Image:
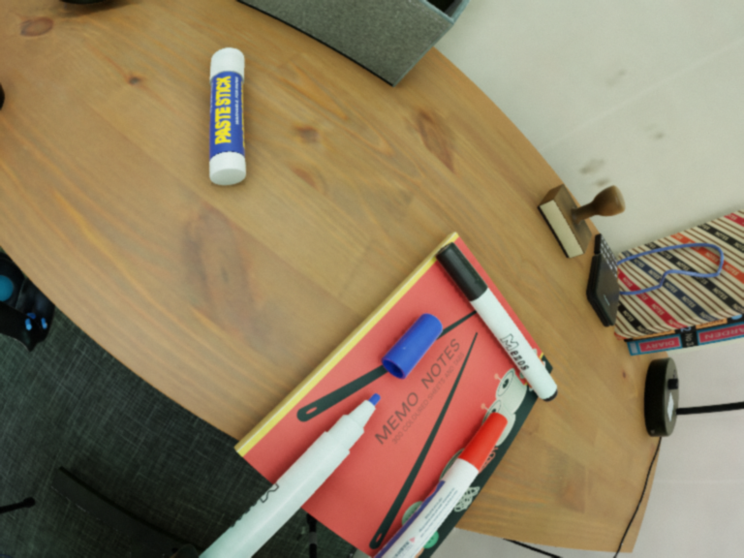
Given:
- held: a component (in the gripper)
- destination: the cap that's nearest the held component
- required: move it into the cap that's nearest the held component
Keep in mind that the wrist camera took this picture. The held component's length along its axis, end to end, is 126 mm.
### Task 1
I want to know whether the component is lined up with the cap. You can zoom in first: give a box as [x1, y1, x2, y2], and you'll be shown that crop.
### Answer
[330, 330, 440, 440]
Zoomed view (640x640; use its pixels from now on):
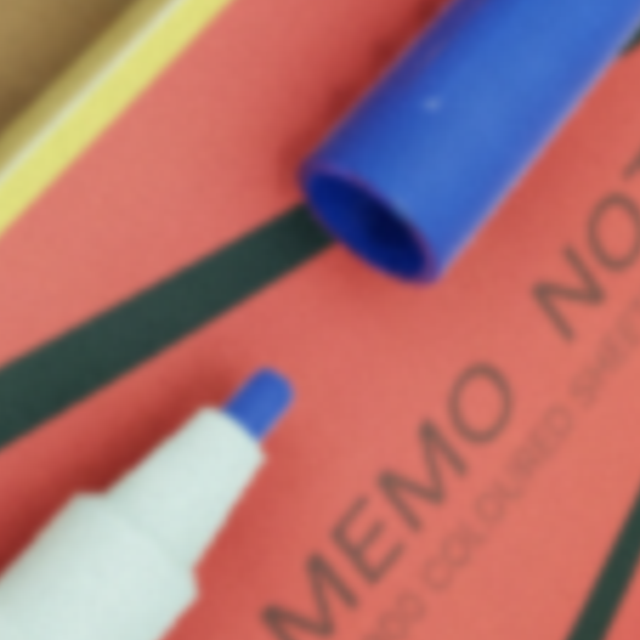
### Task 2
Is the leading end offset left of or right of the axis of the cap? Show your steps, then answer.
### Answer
Leading end at (280, 379), cap at (366, 224)
Gap along the axis ≈ 15.5 mm
Pushed straight in, it lands at (399, 242)
Its miss has a component of 36.9 px right
Scale that way ≈ 12.08 px/mm
Offset = 36.9 / 12.08 = 3.1 mm
=> Right
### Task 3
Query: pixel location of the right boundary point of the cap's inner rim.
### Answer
(422, 272)
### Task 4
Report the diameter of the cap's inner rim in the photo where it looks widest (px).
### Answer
147 px
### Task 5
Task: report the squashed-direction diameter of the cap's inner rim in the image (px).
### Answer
55 px
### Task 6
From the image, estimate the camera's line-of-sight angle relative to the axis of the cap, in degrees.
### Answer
68 deg
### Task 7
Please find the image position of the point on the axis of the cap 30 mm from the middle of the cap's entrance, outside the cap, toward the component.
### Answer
(128, 489)
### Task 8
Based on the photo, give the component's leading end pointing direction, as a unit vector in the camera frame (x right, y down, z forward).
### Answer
[0.62, -0.59, 0.51]
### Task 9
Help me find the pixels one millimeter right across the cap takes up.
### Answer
12.0
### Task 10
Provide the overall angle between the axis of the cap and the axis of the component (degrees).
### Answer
1 deg
